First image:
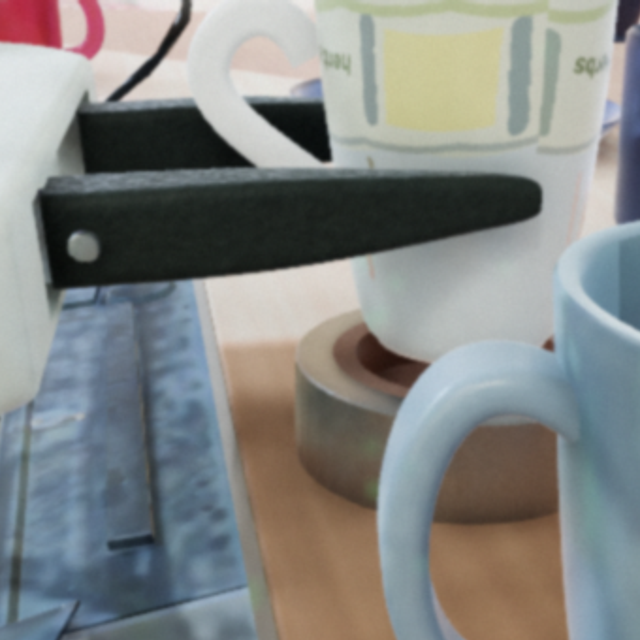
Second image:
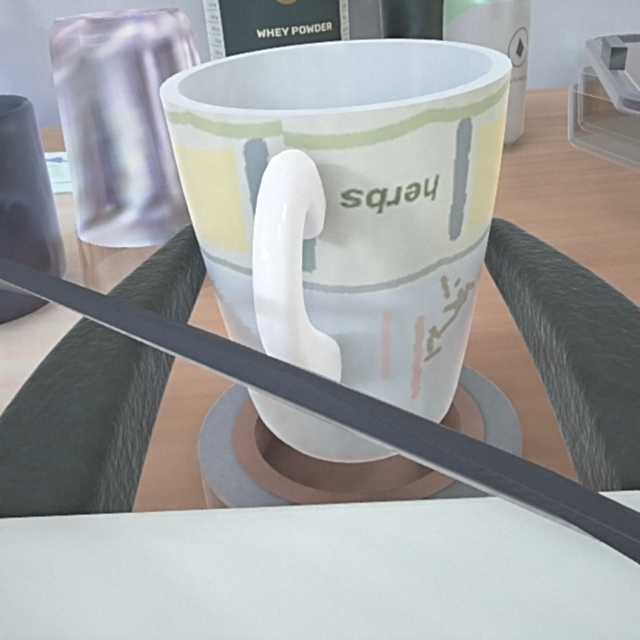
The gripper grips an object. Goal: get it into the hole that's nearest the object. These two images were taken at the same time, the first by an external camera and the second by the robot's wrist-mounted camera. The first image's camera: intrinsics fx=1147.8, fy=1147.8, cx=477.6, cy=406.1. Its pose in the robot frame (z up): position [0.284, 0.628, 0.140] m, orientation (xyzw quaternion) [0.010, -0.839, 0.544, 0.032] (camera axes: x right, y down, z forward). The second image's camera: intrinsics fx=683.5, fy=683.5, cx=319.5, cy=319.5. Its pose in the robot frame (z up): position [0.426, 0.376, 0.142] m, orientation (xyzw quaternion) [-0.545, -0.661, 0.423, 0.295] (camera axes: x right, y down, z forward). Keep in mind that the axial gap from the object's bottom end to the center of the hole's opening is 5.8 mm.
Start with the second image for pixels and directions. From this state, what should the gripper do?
Tilt the object's top 3° farther from the camera, pivoting on its bottom. Then push it straight in.
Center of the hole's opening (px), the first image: x=461, y=353
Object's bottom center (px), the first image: x=462, y=332
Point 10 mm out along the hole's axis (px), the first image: x=464, y=318
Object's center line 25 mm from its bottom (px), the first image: x=463, y=242
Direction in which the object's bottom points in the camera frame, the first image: [-0.02, 0.91, 0.41]
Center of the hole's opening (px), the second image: x=356, y=421
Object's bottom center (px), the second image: x=354, y=405
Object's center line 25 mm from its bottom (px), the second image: x=349, y=327
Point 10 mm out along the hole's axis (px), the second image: x=355, y=391
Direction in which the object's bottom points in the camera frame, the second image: [0.08, 0.86, 0.51]
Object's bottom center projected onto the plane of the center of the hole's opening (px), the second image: x=355, y=422
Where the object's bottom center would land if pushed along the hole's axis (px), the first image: x=460, y=353
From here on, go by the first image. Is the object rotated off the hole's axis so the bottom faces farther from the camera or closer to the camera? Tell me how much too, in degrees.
0°
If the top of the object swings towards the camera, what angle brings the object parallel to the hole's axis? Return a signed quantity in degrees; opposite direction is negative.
0
